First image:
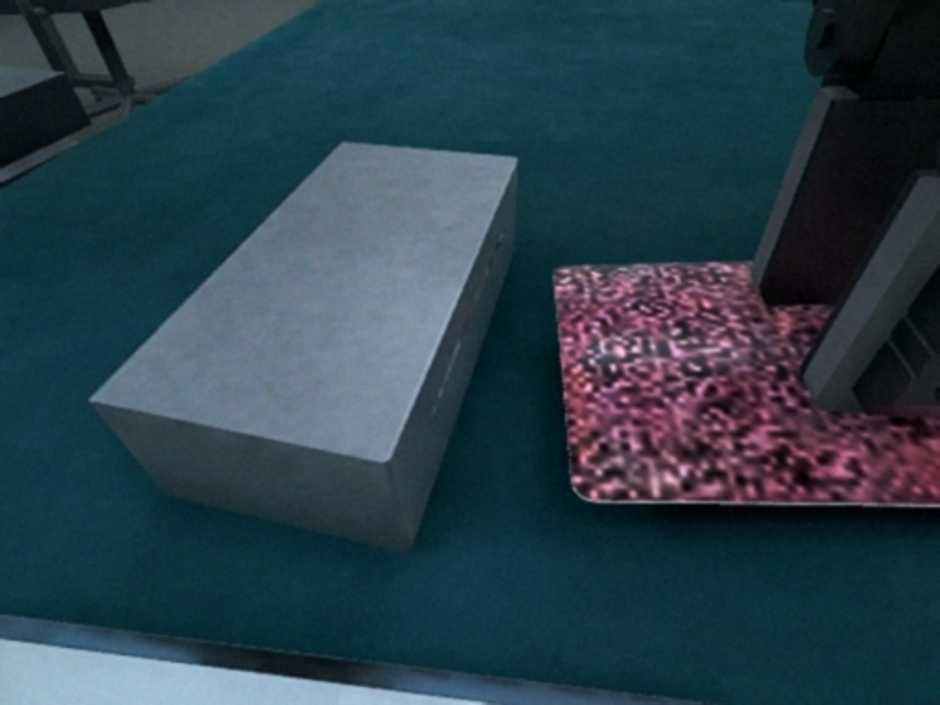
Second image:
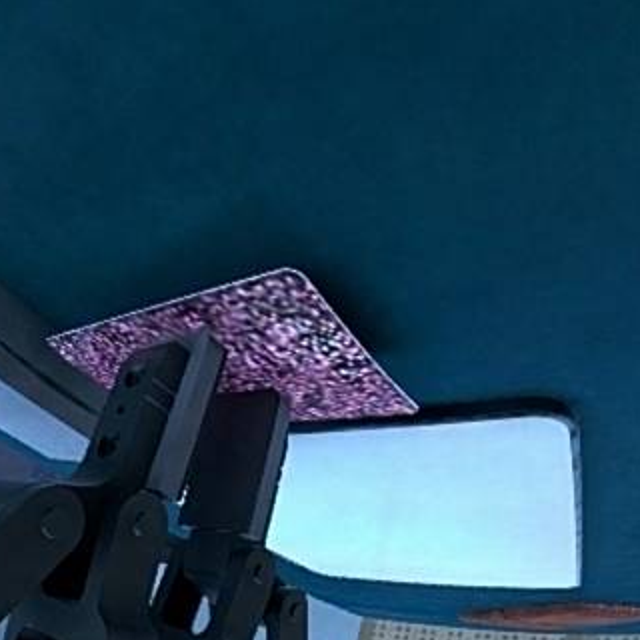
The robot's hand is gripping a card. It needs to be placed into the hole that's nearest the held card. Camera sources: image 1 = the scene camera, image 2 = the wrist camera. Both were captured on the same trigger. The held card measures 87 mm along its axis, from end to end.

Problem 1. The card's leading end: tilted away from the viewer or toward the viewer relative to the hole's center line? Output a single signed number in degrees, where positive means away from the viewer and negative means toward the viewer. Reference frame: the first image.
-6
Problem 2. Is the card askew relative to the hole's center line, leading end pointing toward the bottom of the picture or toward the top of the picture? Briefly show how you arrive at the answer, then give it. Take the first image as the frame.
Leading end at (560, 356)
30 mm back along its center line: (733, 354)
If it were straight, that would be at (737, 384)
The difference has a component of 28.8 px toward the top of the picture
At about 5.8 px/mm, that's 28.8 / 5.8 = 5.0 mm
Its rear end leans asin(5.0 / 30) = 10° that way, so its leading end points toward the bottom of the picture
=> Down
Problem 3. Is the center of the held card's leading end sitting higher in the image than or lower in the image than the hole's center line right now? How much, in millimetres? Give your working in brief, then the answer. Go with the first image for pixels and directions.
Leading end at (560, 356), hole at (474, 303)
Gap along the axis ≈ 17.9 mm
Pushed straight in, it lands at (464, 340)
Its miss has a component of 38.2 px toward the bottom of the picture
Scale that way ≈ 5.28 px/mm
Offset = 38.2 / 5.28 = 7.2 mm
=> Lower, 7.2 mm
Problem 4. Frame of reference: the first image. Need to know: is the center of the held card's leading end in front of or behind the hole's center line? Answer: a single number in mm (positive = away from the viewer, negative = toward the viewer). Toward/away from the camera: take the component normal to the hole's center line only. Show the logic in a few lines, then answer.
The first image: leading end at (560, 356), hole at (474, 303)
The second image: leading end at (114, 389), hole at (57, 388)
Let g be the gap along the axis, d the offset away from the first image's camera, and s the offset downward in the first image
s ≈ 7.2 mm
In the first image it looks 16.8 mm out along the axis: 0.98 g + 0.2 d - 0.01 s = 16.8
In the second image it looks 1.0 mm across the axis (down is positive): -0.96 d - 0.29 s = 1.0
Solving: g = 17.9 mm, d = -3.2 mm
=> -3.2
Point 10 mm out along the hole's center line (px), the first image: (525, 311)
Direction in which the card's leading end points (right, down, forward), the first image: [-1.00, 0.01, 0.09]
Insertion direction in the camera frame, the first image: [-0.97, -0.16, 0.19]
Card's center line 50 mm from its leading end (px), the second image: (234, 373)
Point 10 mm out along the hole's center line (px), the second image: (78, 387)
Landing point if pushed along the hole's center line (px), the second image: (75, 390)
